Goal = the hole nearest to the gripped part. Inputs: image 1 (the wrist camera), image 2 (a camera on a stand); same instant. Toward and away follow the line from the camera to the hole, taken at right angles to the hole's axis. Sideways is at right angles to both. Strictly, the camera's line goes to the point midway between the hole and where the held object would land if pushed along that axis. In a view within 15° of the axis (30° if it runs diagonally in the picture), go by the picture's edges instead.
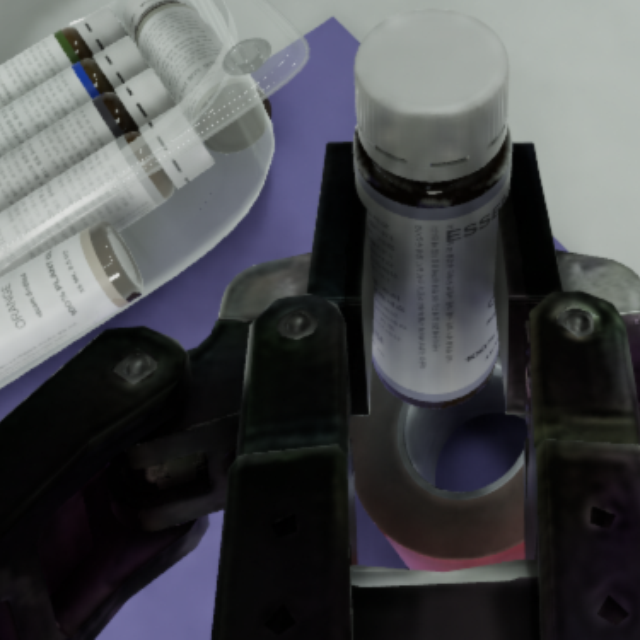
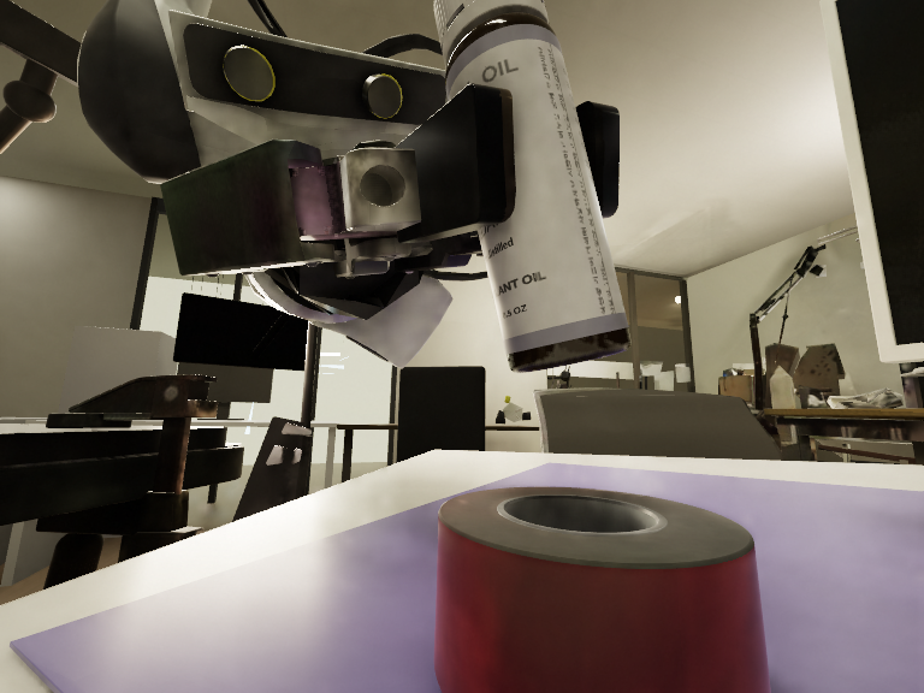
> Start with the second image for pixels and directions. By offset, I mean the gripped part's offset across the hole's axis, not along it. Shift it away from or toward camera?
Away

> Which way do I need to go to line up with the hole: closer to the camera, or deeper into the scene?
Deeper into the scene.

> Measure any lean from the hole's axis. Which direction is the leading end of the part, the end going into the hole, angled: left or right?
right

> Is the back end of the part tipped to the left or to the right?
left

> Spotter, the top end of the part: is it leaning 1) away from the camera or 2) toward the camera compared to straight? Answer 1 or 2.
2

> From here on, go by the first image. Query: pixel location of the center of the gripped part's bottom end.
(434, 351)

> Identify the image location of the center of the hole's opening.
(467, 422)

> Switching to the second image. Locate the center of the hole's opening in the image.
(575, 510)

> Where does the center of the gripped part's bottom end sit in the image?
(569, 361)

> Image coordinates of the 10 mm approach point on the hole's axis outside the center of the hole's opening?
(573, 455)

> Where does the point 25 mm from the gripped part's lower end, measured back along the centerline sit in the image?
(540, 238)

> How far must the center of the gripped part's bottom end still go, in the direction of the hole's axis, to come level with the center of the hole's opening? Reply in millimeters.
28 mm

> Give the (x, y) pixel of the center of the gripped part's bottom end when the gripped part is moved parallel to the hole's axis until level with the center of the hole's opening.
(574, 512)

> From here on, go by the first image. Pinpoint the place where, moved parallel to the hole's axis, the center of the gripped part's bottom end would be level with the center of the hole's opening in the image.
(470, 419)
